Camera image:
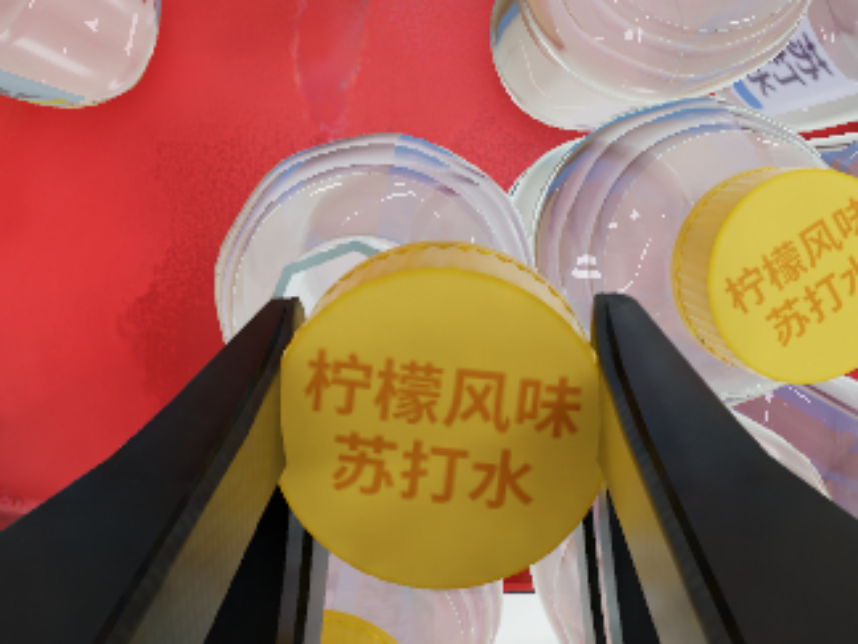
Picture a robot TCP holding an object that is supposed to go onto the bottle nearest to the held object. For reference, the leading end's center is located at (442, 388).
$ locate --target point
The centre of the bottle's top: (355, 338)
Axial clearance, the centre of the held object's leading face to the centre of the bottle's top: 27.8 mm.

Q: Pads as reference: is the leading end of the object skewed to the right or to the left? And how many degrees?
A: 1 degree left
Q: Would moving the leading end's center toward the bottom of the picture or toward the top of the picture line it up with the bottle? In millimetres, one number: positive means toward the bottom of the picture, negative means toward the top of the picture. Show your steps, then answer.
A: Leading end at (442, 388), bottle at (355, 338)
Gap along the axis ≈ 27.8 mm
Pushed straight on, it lands at (440, 349)
Its miss has a component of 10.5 px toward the bottom of the picture
Scale that way ≈ 7.51 px/mm
Offset = 10.5 / 7.51 = 1.4 mm
So: -1.4
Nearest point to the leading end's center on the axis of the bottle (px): (335, 374)
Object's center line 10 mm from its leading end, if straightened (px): (444, 408)
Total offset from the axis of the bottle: 11.1 mm
